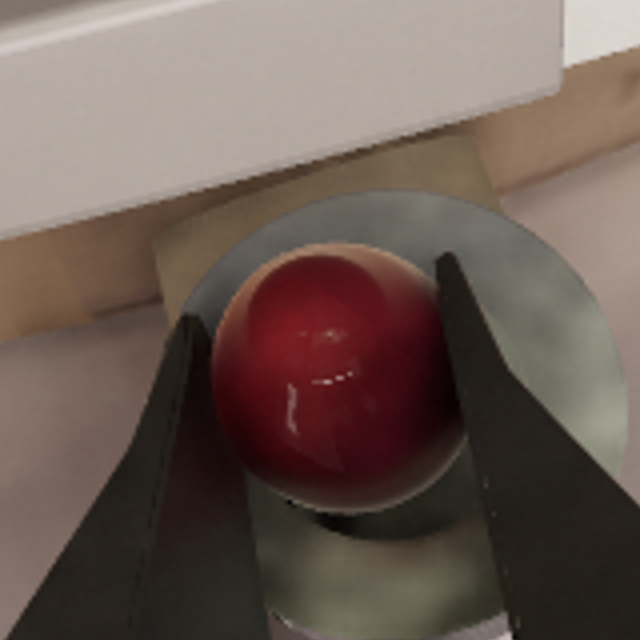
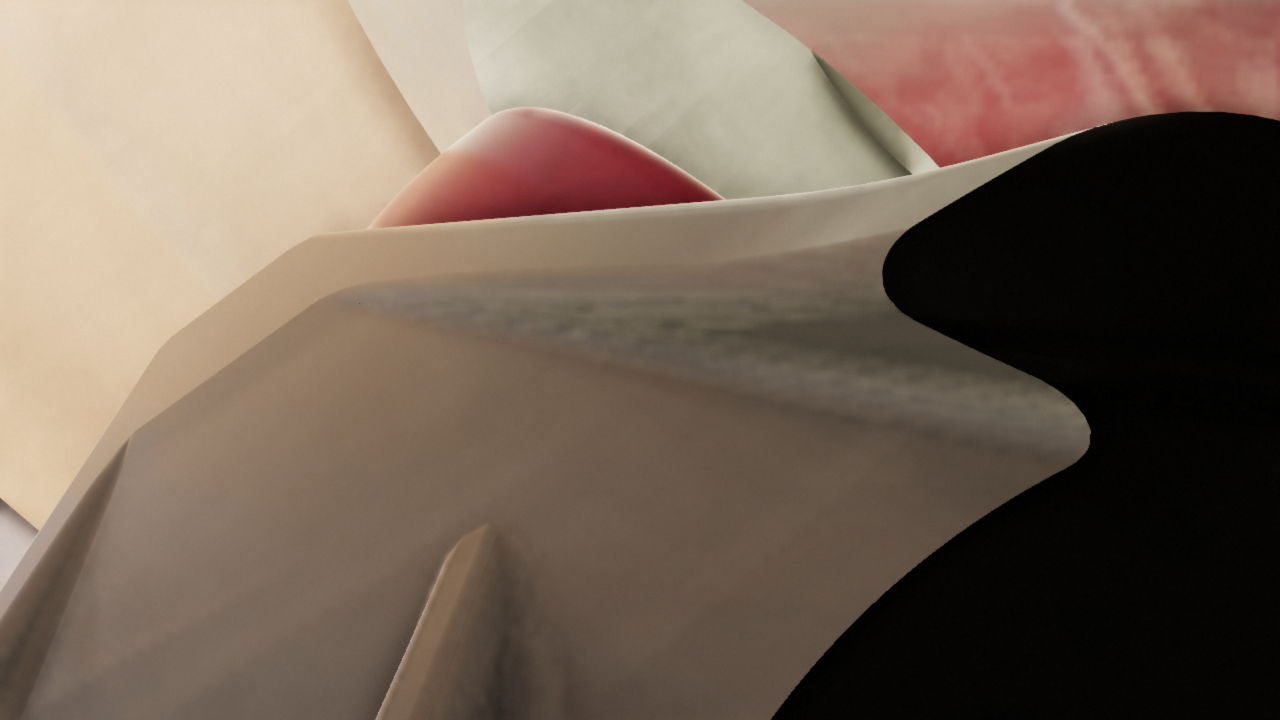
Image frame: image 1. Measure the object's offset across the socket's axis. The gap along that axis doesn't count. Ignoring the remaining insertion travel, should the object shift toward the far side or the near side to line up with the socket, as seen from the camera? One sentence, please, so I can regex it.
It should shift toward the near side.
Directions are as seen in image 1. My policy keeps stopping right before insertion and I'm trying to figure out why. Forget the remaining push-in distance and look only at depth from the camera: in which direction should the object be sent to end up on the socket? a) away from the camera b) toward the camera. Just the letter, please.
b
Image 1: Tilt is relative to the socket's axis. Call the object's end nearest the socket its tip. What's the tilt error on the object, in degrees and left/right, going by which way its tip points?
2° right
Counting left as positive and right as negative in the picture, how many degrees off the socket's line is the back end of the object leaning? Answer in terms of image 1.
2°
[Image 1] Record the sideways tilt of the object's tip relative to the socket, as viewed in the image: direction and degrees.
Right, 2°
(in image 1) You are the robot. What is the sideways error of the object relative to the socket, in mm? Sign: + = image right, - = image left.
-4.8 mm
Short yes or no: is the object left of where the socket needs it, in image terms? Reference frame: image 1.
Yes
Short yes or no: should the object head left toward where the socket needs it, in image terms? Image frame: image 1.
No
